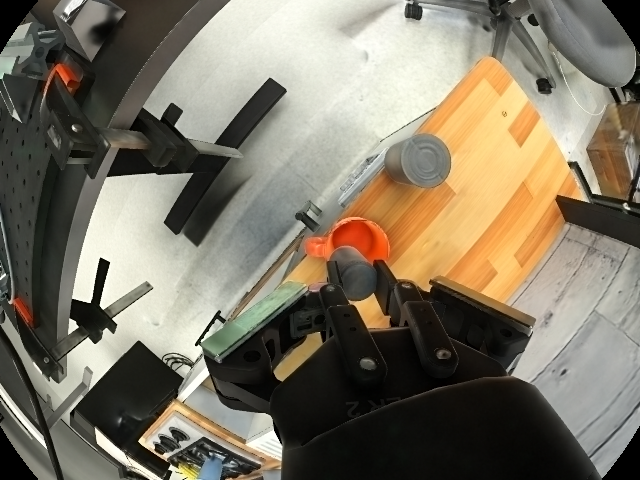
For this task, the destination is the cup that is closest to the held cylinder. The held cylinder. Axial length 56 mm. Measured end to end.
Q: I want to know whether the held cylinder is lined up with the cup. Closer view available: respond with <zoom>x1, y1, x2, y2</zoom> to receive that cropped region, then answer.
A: <zoom>280, 190, 410, 320</zoom>
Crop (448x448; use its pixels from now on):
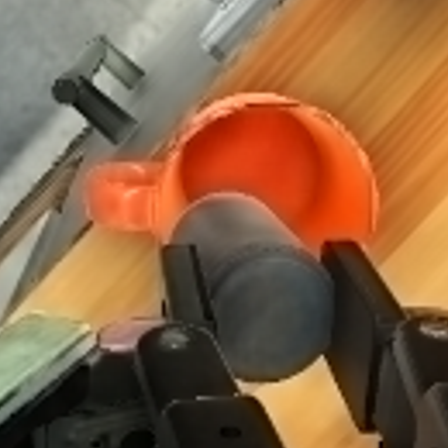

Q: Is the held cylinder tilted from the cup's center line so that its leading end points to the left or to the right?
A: left

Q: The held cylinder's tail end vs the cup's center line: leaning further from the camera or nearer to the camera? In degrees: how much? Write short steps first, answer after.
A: If it were straight, the held cylinder would be seen about 20° from end-on
It's seen about 16° from end-on
Its tail end leans 20 - 16 = 4° nearer to the camera, so its leading end points further from the camera
Answer: 4° nearer

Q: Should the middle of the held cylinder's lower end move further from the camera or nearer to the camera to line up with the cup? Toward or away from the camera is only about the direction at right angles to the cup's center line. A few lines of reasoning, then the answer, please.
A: Leading end at x=226, y=248, cup at x=266, y=212
Gap along the axis ≈ 11.8 mm
Pushed straight in, it lands at x=222, y=232
Its miss has a component of 8.4 px further from the camera
Scale that way ≈ 3.73 px/mm
Offset = 8.4 / 3.73 = 2.3 mm
Answer: nearer

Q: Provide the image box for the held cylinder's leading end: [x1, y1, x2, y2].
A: [168, 191, 282, 304]

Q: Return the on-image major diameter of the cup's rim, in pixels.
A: 214

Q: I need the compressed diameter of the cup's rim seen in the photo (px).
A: 202

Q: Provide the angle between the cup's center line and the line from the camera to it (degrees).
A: 19

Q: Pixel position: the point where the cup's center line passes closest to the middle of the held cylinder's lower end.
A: x=271, y=226
